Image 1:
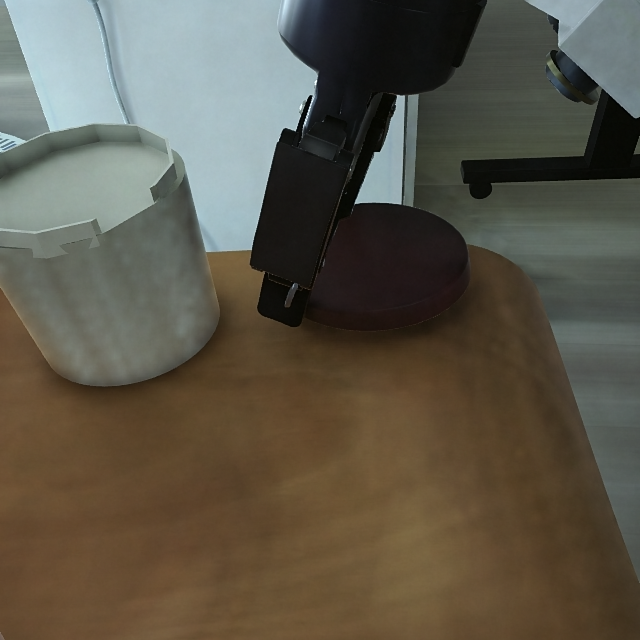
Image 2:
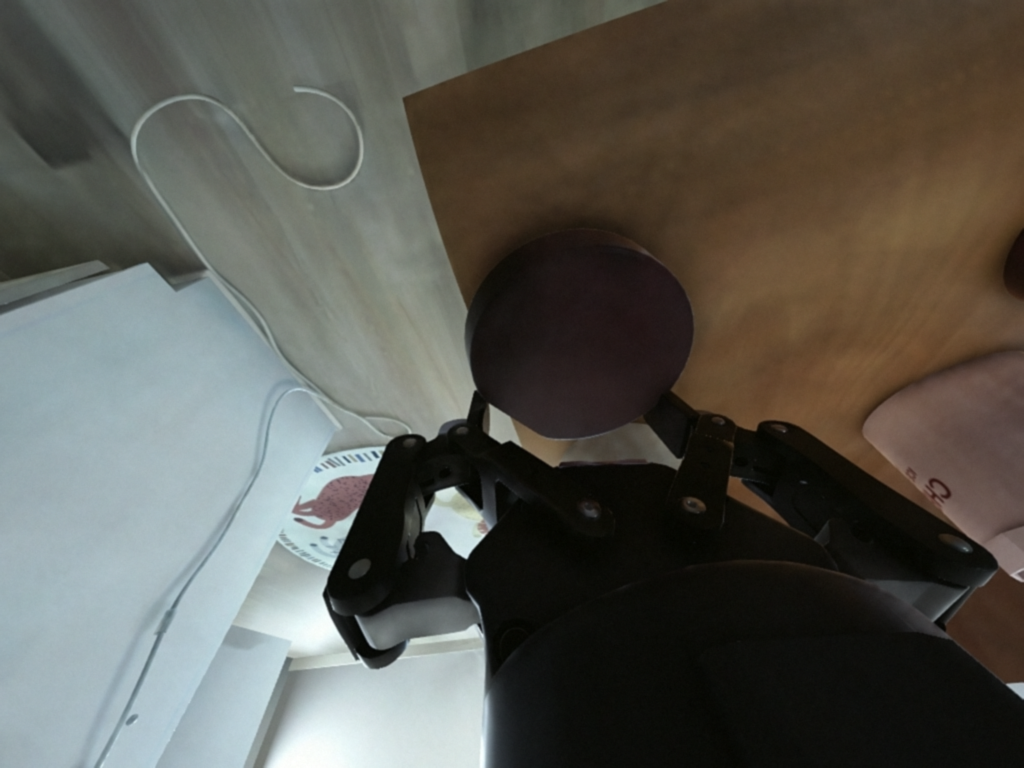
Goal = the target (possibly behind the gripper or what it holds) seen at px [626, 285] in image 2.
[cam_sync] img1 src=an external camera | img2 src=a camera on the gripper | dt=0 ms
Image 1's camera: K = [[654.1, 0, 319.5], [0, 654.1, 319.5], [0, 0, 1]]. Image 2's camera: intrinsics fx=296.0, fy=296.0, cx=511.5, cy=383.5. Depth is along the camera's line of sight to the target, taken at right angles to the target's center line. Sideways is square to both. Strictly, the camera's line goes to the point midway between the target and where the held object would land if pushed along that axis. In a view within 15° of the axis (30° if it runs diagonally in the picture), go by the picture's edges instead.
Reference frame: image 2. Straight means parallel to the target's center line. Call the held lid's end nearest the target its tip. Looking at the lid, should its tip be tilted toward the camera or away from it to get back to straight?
away

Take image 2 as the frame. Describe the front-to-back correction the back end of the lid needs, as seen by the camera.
Leaning toward the camera

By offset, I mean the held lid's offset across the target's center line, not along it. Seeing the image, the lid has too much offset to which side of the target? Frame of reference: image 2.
The left

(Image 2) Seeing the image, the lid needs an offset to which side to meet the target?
The right

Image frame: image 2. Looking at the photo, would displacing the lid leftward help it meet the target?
No

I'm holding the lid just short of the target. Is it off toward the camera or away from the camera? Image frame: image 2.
It's off away from the camera.

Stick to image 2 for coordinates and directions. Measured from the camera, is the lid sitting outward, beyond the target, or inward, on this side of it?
Outward

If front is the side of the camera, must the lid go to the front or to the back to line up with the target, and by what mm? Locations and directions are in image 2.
To the front, 6.1 mm.
